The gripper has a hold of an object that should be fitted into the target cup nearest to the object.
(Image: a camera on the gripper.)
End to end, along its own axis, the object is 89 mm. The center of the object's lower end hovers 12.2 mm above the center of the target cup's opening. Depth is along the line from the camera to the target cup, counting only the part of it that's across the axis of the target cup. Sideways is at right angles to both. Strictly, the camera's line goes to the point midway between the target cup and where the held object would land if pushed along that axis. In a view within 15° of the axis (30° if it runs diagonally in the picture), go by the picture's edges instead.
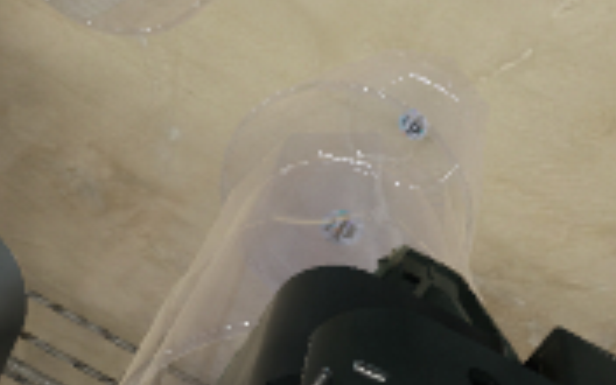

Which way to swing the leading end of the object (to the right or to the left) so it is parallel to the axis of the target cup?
Right
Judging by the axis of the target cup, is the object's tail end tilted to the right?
Yes
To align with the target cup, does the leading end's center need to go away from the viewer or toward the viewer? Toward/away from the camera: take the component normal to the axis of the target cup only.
Away
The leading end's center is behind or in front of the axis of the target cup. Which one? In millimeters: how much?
5 mm in front
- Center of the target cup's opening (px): [341, 212]
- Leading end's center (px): [342, 221]
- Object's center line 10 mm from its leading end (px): [340, 241]
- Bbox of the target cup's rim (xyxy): [225, 90, 464, 321]
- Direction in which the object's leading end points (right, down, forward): [-0.02, -0.52, 0.86]
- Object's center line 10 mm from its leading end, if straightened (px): [330, 236]
